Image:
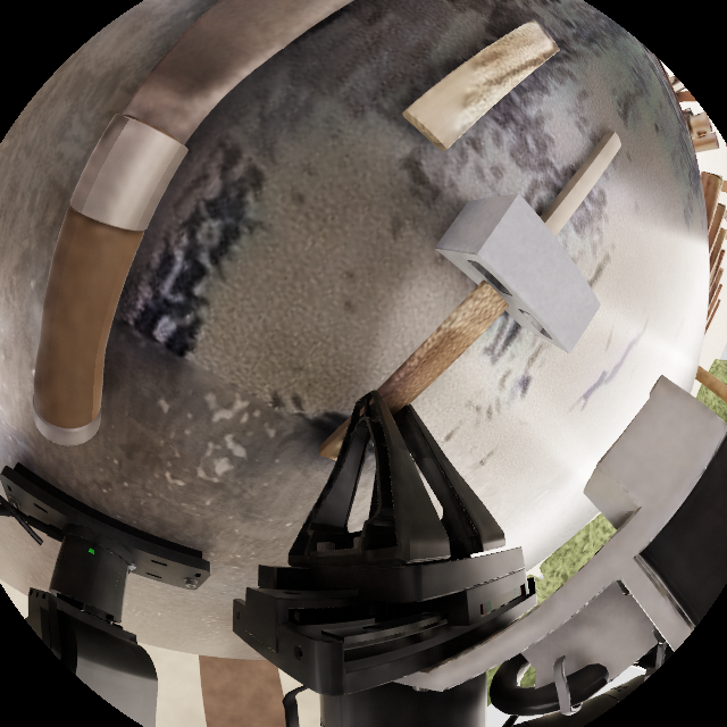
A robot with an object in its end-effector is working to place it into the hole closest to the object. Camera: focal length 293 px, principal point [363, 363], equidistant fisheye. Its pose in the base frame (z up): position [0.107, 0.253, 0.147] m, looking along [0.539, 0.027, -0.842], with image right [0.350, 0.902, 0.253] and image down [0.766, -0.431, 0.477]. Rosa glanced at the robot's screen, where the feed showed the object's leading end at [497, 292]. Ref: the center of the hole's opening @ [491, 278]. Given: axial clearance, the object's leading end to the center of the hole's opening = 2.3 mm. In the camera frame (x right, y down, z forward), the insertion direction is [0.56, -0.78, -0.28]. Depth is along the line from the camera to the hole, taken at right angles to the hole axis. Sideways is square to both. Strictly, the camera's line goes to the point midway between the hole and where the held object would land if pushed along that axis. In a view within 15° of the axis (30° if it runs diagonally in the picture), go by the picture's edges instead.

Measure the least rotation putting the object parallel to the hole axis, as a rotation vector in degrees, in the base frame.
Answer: [-10, -7, 0]
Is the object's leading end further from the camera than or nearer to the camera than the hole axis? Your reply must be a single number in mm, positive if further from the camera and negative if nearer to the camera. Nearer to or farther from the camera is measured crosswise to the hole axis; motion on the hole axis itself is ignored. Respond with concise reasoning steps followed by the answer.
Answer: Leading end at [497, 292], hole at [491, 278]
Gap along the axis ≈ 2.3 mm
Pushed straight in, it lands at [500, 288]
Its miss has a component of 2.5 px further from the camera
Scale that way ≈ 0.54 px/mm
Offset = 2.5 / 0.54 = 4.6 mm
So: 4.6
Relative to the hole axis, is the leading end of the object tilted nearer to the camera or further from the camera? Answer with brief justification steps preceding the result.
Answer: If it were straight, the object would be seen about 79° from end-on
It's seen about 89° from end-on
Its back end leans 89 - 79 = 10° further from the camera, so its leading end points nearer to the camera
So: Nearer
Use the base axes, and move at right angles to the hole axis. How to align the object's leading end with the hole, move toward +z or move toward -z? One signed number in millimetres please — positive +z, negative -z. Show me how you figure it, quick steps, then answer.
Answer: Move to the right ≈ -5.0 mm, along [0.63, 0.42, 0.65]
Move further from the camera ≈ -4.6 mm, along [0.54, 0.36, -0.76]
z: -5.0 × 0.65 + -4.6 × -0.76 = 0.2 mm
So: 0.2
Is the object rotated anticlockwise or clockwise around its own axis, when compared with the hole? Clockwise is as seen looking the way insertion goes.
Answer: Clockwise
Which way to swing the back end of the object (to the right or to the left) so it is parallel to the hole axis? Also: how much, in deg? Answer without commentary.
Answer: Right, 8 deg
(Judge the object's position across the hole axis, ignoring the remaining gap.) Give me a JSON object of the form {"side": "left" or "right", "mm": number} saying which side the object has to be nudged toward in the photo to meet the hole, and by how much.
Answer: {"side": "left", "mm": 5.0}
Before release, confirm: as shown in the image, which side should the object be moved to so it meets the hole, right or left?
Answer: Left
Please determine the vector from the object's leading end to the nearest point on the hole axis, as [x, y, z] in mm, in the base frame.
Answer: [-5.7, -3.8, 0.2]
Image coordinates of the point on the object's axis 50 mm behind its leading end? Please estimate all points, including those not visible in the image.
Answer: [412, 379]
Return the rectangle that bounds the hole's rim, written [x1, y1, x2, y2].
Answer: [470, 262, 509, 294]
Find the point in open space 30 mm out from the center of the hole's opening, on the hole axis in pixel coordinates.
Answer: [444, 342]
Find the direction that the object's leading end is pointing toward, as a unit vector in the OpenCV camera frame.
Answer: [0.60, -0.67, -0.45]
